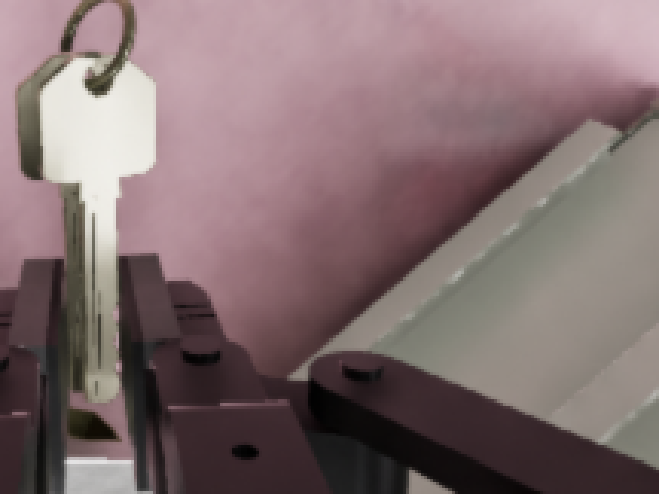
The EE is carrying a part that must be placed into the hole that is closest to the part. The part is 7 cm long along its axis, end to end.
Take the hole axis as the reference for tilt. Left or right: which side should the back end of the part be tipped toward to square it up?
Right
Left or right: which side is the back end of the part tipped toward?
Left
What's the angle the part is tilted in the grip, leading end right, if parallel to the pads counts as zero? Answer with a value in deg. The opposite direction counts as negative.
-1
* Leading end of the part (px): (93,397)
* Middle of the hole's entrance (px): (81,422)
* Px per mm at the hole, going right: 5.8
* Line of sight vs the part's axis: 62°
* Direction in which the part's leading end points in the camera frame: [0.02, 0.97, 0.23]
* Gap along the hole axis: 4 mm
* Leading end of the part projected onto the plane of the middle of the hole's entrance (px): (86,418)
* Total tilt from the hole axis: 20°
